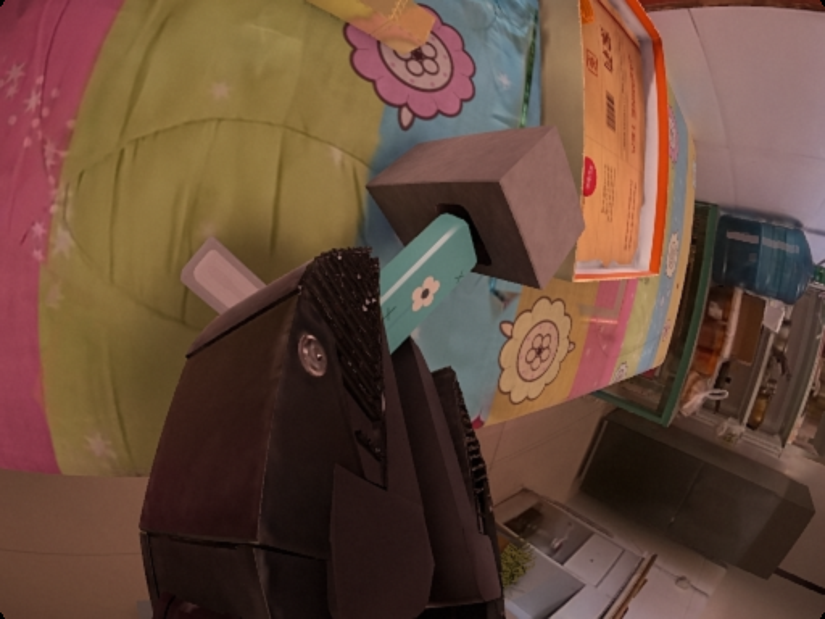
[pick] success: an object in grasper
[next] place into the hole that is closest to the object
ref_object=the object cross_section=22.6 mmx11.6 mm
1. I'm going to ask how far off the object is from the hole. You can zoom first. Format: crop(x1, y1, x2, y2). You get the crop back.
crop(370, 160, 540, 330)
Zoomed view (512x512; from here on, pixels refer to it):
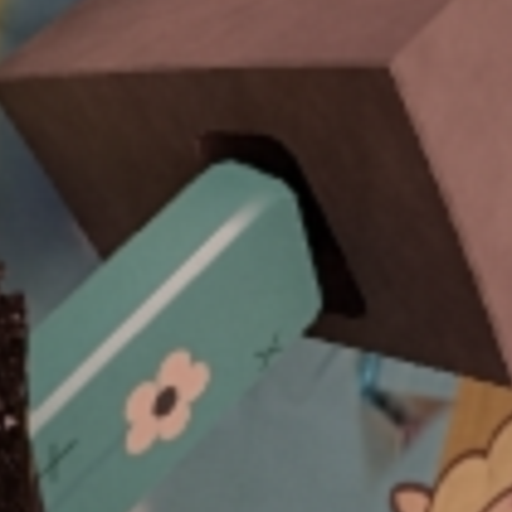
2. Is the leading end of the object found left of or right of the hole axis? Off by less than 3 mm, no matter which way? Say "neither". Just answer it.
neither
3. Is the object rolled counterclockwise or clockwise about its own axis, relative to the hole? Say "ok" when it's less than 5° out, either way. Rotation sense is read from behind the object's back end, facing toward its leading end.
clockwise
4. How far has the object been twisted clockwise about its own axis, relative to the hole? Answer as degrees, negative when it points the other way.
16.3
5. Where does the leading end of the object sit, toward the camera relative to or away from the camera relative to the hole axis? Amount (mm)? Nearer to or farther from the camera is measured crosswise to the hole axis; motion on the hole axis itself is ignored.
away, 0.2 mm
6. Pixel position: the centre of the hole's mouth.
x=281, y=227
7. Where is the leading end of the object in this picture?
x=279, y=231
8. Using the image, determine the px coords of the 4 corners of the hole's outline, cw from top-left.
x=184, y=131, x=284, y=134, x=376, y=323, x=279, y=302
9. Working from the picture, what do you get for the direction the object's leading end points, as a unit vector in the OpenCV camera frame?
[0.68, -0.70, 0.23]
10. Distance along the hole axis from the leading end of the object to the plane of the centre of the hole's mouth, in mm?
0.5 mm
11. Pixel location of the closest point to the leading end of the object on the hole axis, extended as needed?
x=279, y=229
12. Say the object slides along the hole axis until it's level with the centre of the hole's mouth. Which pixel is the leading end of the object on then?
x=282, y=228
